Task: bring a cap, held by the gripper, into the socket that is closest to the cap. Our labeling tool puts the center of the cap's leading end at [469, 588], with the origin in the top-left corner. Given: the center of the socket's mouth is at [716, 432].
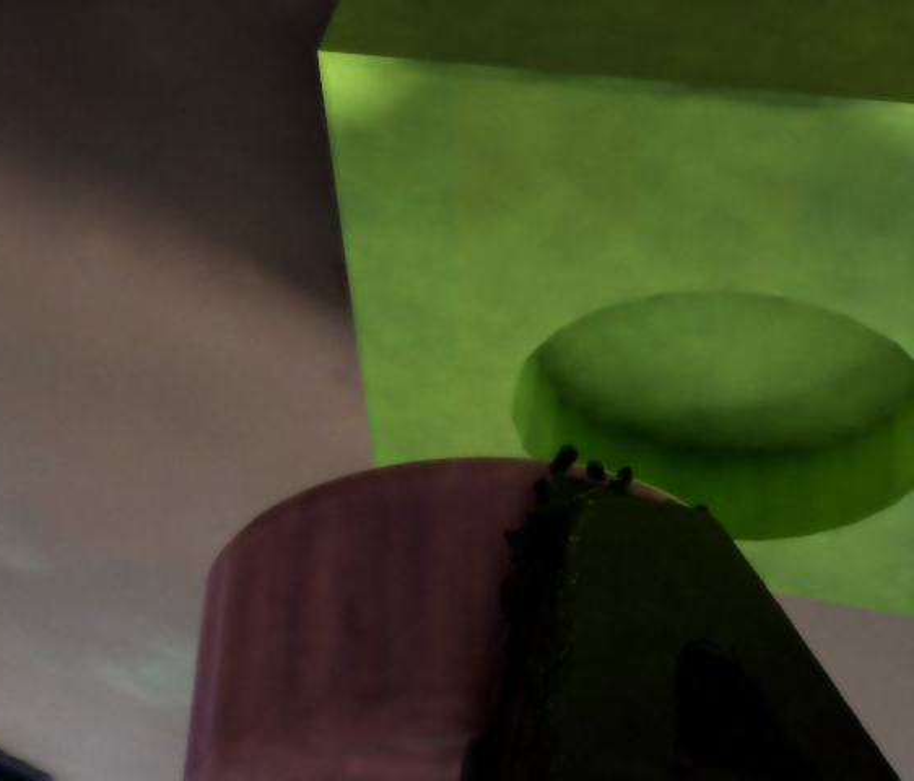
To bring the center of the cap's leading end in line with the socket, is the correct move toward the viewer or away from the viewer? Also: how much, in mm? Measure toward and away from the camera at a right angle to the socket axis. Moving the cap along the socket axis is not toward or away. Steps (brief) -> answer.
Leading end at [469, 588], socket at [716, 432]
Gap along the axis ≈ 39.1 mm
Pushed straight in, it lands at [527, 306]
Its miss has a component of 101.3 px toward the viewer
Scale that way ≈ 4.9 px/mm
Offset = 101.3 / 4.9 = 20.7 mm
=> away, 20.7 mm

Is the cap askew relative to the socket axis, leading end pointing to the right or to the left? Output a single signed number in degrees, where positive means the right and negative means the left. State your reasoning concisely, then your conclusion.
Leading end at [469, 588]
10 mm back along its center line: [473, 681]
If it were straight, that would be at [450, 679]
The difference has a component of 22.7 px to the right
At about 10.25 px/mm, that's 22.7 / 10.25 = 2.2 mm
Its rear end leans asin(2.2 / 10) = 13° that way, so its leading end points to the left
=> -13
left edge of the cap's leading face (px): [218, 598]
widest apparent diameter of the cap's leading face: 517 px
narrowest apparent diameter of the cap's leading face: 243 px
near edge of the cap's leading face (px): [461, 444]
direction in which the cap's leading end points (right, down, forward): [0.00, -0.80, 0.60]
